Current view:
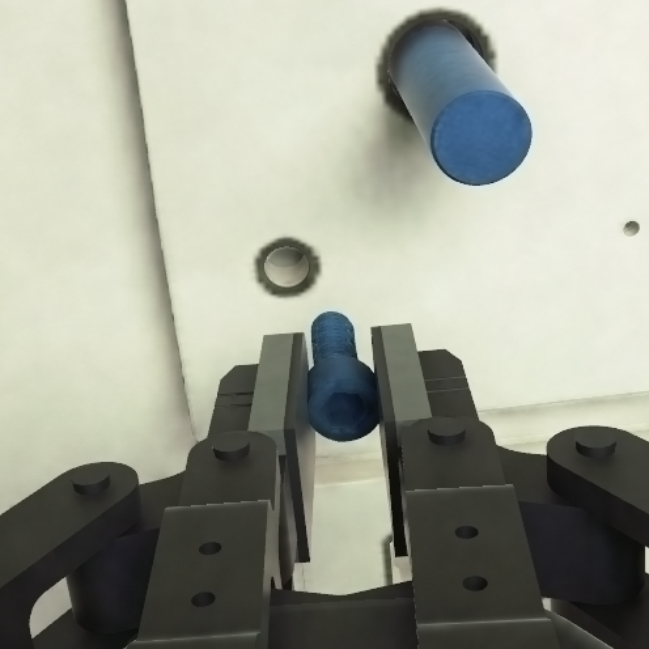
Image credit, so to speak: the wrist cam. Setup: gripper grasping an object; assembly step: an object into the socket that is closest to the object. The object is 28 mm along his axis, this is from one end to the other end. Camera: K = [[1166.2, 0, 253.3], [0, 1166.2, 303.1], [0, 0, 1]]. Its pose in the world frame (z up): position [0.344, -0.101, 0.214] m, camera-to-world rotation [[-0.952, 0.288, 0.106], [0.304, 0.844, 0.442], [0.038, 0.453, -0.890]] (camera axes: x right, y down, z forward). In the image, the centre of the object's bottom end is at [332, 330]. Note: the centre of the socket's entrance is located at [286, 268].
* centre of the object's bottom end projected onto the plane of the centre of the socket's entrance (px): [320, 275]

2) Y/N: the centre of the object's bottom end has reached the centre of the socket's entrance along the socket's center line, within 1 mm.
no

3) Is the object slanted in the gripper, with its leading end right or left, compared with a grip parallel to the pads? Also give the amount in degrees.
left, 3°

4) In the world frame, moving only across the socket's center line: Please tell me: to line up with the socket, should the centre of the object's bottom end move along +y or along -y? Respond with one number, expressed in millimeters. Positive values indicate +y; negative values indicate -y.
-4

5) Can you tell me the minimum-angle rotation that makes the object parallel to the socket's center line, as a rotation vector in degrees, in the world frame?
[0, -1, 0]

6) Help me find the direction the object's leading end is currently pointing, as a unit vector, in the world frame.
[-0.02, 0.01, -1.00]
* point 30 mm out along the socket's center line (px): [297, 340]

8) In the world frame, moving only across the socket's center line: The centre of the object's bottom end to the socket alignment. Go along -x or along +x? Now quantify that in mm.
+x, 6 mm
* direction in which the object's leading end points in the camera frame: [-0.01, -0.45, 0.89]
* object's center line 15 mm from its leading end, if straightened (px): [340, 371]

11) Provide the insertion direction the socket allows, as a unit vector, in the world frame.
[0.00, 0.00, -1.00]

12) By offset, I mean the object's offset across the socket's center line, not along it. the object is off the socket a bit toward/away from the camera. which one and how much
away, 3 mm

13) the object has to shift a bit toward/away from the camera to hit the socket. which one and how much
toward, 3 mm
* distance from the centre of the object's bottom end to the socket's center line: 7 mm
